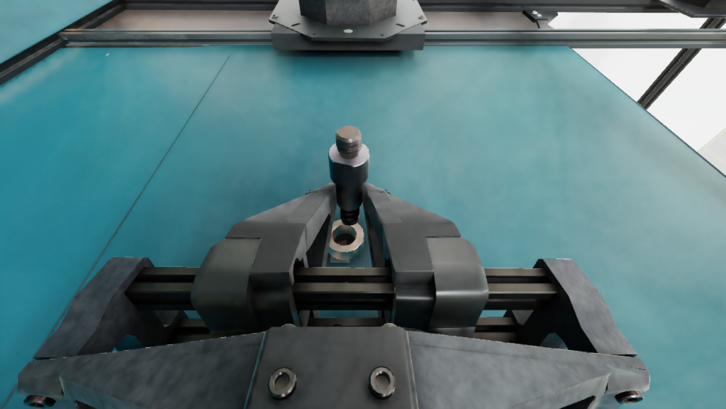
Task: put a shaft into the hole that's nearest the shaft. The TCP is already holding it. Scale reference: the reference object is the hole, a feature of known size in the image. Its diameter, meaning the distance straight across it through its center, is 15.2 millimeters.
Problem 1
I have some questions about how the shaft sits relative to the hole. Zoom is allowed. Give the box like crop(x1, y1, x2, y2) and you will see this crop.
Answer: crop(280, 160, 380, 260)
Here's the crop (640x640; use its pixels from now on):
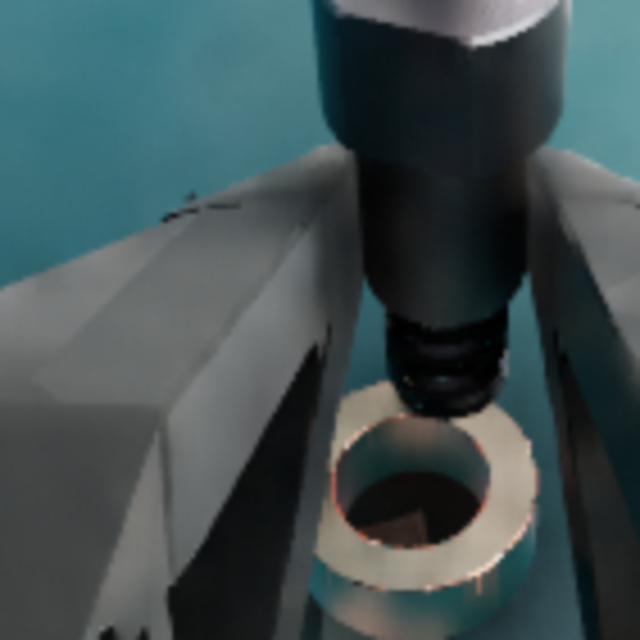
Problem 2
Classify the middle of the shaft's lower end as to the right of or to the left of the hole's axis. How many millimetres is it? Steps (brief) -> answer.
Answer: Lower end at [448, 380], hole at [411, 480]
Gap along the axis ≈ 5.5 mm
Pushed straight in, it lands at [449, 412]
Its miss has a component of 42.5 px to the right
Scale that way ≈ 9.97 px/mm
Offset = 42.5 / 9.97 = 4.3 mm
=> right, 4.3 mm
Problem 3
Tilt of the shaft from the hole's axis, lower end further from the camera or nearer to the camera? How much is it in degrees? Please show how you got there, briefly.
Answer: If it were straight, the shaft would be seen about 36° from end-on
It's seen about 35° from end-on
Its tail end leans 36 - 35 = 1° nearer to the camera, so its lower end points further from the camera
=> further, 1°
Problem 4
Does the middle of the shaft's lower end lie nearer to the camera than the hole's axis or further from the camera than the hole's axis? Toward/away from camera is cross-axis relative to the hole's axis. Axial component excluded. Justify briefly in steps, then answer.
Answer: Lower end at [448, 380], hole at [411, 480]
Gap along the axis ≈ 5.5 mm
Pushed straight in, it lands at [449, 412]
Its miss has a component of 65.0 px further from the camera
Scale that way ≈ 8.27 px/mm
Offset = 65.0 / 8.27 = 7.9 mm
=> further
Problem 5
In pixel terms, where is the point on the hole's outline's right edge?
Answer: [488, 475]
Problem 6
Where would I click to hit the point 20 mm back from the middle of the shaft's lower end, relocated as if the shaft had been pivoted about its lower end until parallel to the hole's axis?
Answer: [442, 250]
